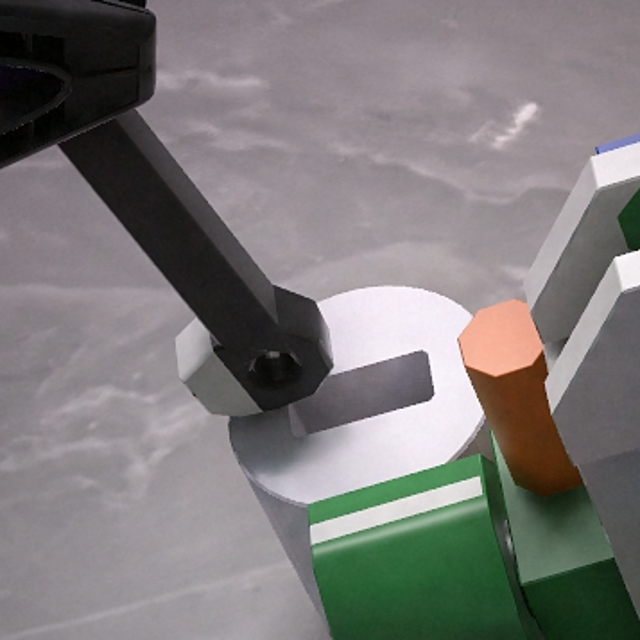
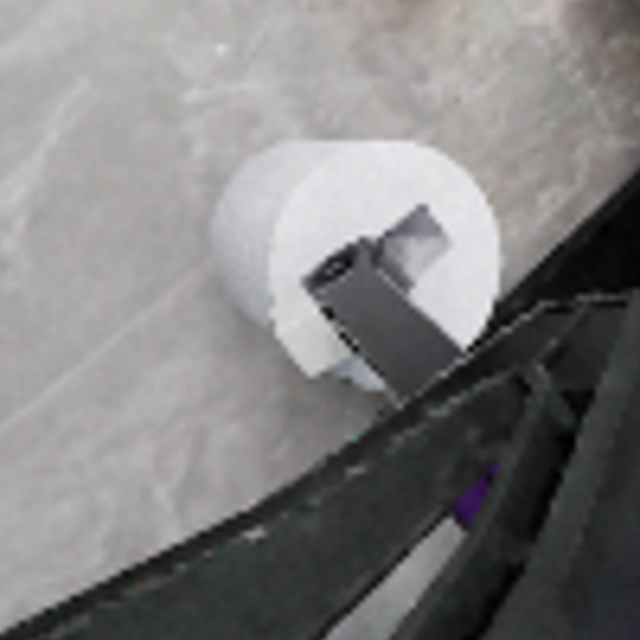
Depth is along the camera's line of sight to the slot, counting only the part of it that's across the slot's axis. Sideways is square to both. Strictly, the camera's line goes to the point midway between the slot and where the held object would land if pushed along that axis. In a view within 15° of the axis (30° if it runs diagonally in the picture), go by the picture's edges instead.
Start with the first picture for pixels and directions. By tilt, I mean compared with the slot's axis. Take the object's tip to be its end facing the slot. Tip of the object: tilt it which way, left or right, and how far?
9° to the left

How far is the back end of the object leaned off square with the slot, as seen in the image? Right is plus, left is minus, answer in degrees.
-9°

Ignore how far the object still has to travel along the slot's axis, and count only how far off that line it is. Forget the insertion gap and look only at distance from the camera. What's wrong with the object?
Too far from the camera.

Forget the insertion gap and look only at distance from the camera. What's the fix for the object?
Move it toward the camera.

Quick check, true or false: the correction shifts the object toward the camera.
True

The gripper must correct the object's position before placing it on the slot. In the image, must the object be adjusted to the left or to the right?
To the right
